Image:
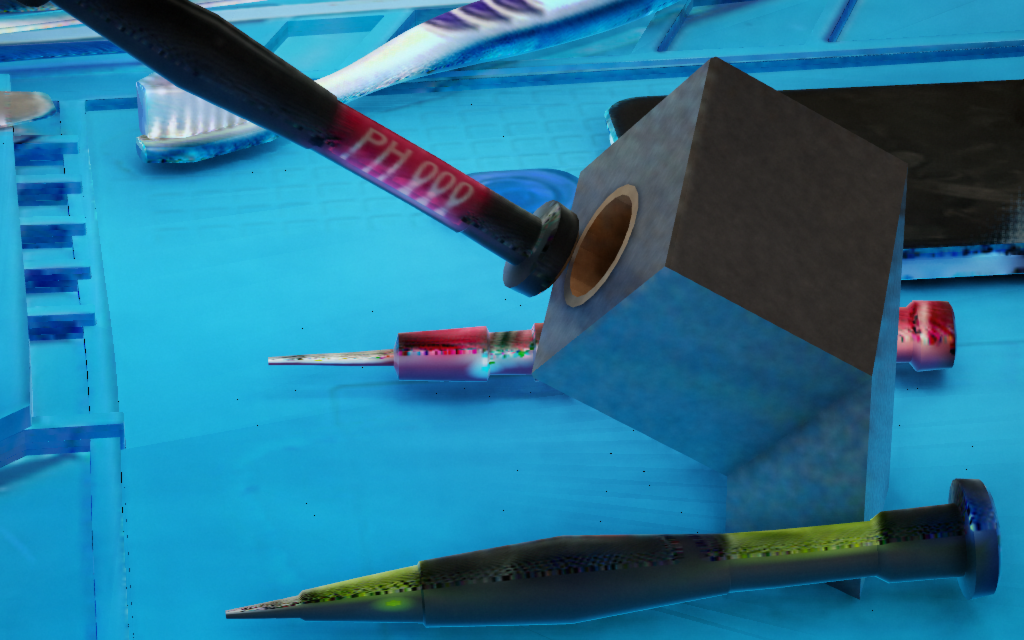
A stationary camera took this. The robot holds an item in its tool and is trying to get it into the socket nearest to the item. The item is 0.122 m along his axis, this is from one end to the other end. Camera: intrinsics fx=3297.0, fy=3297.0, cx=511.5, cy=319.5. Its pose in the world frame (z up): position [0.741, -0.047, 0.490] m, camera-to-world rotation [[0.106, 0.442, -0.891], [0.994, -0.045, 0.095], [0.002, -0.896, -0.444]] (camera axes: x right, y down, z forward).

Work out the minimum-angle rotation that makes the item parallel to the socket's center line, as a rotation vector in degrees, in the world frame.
[3, -1, -1]
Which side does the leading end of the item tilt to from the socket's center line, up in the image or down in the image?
Down
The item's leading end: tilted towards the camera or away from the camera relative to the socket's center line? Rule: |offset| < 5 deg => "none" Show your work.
If it were straight, the item would be seen about 71° from end-on
It's seen about 69° from end-on
Its tail end leans 71 - 69 = 2° towards the camera, so its leading end points away from the camera
Final answer: none
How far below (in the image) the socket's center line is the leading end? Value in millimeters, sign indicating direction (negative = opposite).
4.7
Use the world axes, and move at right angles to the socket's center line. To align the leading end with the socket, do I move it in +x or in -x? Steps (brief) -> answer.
Move down in the image ≈ -4.7 mm, along [0.32, -0.50, -0.81]
Move away from the camera ≈ -7.2 mm, along [-0.95, -0.17, -0.27]
x: -4.7 × 0.32 + -7.2 × -0.95 = 5.3 mm
Final answer: +x
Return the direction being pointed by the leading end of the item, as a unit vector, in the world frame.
[-0.02, 0.82, -0.57]
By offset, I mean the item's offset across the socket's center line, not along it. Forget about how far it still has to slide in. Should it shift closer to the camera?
Yes
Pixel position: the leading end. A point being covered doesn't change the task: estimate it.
(554, 257)
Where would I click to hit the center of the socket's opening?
(600, 245)
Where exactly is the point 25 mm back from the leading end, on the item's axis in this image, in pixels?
(416, 176)
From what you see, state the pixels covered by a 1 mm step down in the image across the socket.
6.8
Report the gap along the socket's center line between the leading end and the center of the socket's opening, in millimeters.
2.9 mm
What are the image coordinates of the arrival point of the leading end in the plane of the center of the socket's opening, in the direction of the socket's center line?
(571, 266)
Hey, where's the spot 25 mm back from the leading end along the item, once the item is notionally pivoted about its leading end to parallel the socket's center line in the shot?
(411, 182)
